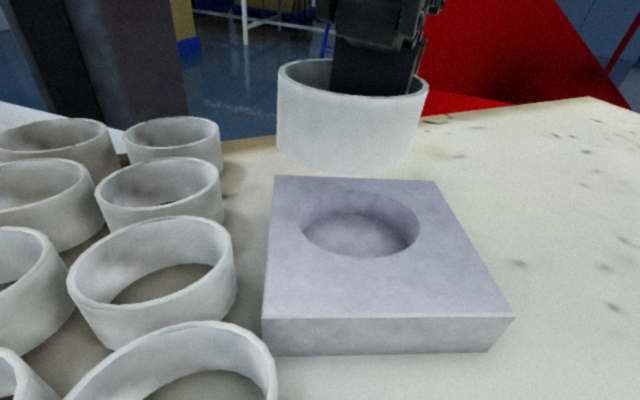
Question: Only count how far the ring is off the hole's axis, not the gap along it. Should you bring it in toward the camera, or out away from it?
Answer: In toward the camera
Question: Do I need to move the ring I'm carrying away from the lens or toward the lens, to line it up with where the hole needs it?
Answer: I need to move it toward the lens.
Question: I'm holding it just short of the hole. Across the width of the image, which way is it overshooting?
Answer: To the left.
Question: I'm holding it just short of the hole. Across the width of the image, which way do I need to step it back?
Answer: To the right.
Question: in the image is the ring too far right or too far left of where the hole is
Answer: too far left
